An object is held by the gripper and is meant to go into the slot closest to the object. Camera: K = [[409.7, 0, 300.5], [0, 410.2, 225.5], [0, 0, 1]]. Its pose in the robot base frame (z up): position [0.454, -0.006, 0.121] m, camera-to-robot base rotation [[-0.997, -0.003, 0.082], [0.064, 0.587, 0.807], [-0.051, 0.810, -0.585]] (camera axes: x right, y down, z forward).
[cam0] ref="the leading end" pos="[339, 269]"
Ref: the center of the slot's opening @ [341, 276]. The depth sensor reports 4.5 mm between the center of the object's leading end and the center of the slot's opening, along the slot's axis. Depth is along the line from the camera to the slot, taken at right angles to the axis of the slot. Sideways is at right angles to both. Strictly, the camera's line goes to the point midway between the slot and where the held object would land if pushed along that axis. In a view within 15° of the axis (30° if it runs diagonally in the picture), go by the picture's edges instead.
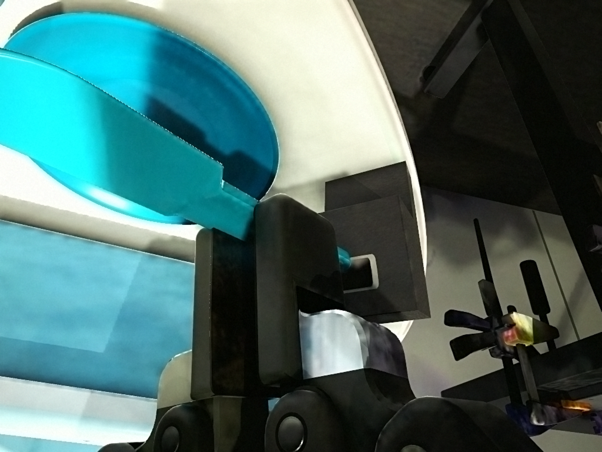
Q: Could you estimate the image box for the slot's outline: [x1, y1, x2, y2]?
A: [312, 256, 373, 295]
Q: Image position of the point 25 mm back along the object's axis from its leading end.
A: [287, 242]
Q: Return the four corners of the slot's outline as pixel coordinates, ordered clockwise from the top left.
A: [312, 267], [369, 256], [373, 286], [314, 295]
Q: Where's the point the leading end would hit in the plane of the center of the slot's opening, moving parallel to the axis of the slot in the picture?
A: [344, 271]
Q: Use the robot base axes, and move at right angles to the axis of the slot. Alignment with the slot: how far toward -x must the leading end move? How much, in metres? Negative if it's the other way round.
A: -0.0009
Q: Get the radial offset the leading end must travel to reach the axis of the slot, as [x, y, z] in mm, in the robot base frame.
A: [0.9, 0.7, 1.2]
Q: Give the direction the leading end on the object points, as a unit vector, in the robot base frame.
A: [-0.53, 0.83, -0.18]
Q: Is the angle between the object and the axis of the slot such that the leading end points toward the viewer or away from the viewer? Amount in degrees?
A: 13.4° toward
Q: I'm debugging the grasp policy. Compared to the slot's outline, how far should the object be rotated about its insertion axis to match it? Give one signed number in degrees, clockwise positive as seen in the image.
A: 7.3°
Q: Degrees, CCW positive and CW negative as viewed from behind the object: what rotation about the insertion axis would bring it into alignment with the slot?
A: -7.3°
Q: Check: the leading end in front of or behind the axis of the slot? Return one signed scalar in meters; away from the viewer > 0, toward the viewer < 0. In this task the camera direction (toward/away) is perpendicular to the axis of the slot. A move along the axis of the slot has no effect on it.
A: -0.0002
